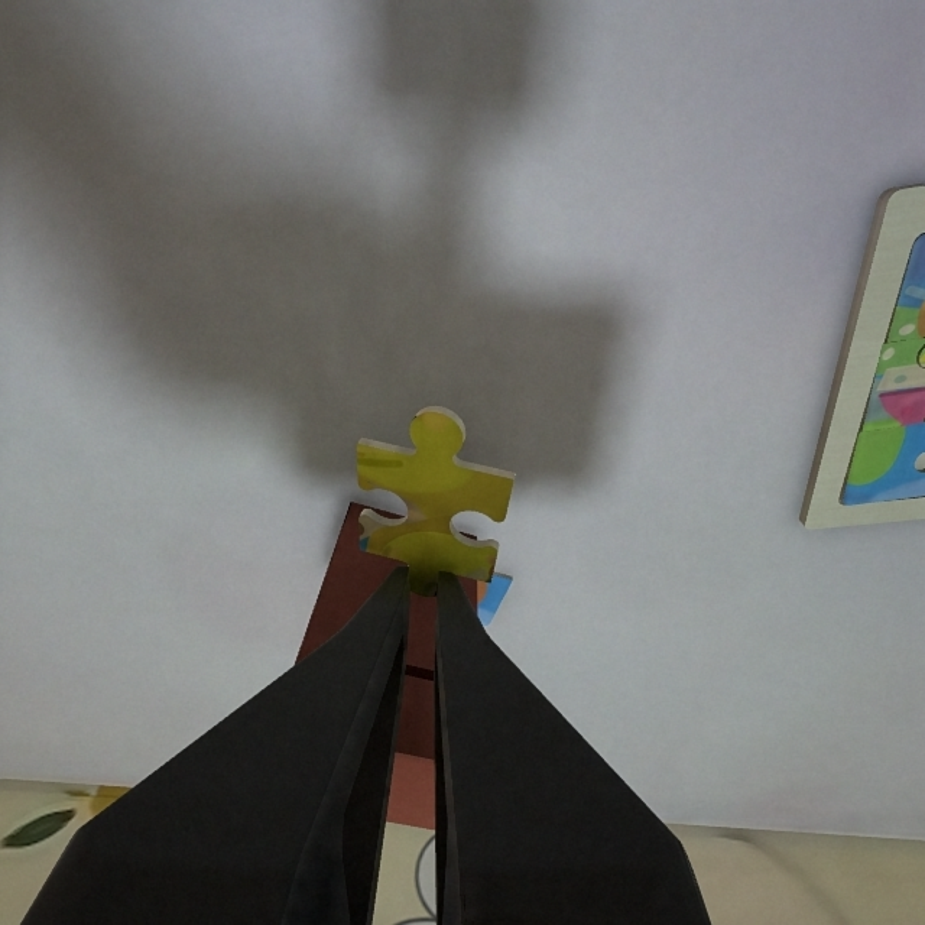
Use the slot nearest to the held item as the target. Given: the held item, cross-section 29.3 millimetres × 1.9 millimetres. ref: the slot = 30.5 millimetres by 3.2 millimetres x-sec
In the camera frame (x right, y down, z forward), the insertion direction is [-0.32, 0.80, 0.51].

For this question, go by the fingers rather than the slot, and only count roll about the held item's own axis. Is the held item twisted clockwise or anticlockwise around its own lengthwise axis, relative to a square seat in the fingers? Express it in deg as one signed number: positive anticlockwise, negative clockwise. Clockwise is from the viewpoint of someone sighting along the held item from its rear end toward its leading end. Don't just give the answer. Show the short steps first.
Across its leading end, its midline runs from (408, 589) to (437, 596)
Square in the fingers, that would run from (407, 591) to (438, 593)
So it's rolled about 13° clockwise
Answer: -13
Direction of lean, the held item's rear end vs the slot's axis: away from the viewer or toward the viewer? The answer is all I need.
Toward
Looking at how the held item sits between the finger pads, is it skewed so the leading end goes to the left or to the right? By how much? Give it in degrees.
Left, 3°
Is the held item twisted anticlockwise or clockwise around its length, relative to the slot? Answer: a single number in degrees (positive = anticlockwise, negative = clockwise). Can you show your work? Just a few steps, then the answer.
Across its leading end, its midline runs from (408, 589) to (437, 596)
Matched to the slot, that would run from (407, 591) to (438, 594)
So it's rolled about 10° clockwise
Answer: -10
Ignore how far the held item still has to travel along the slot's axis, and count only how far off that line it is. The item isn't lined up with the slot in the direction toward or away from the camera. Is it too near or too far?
Too near
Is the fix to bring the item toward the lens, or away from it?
Away from the lens, 4.2 mm.
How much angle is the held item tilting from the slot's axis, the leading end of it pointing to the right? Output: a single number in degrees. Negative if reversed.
11
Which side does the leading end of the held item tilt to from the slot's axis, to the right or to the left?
Right
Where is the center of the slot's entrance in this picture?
(397, 667)
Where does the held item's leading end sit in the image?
(422, 592)
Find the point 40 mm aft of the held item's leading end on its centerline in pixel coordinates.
(435, 455)
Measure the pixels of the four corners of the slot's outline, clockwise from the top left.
(343, 649), (452, 674), (451, 685), (340, 660)
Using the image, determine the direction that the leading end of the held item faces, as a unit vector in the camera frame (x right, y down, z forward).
[-0.10, 0.77, 0.63]
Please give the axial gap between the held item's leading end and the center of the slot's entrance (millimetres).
33.3 mm
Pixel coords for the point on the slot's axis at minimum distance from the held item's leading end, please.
(434, 583)
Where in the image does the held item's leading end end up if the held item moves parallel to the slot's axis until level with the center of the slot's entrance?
(387, 678)
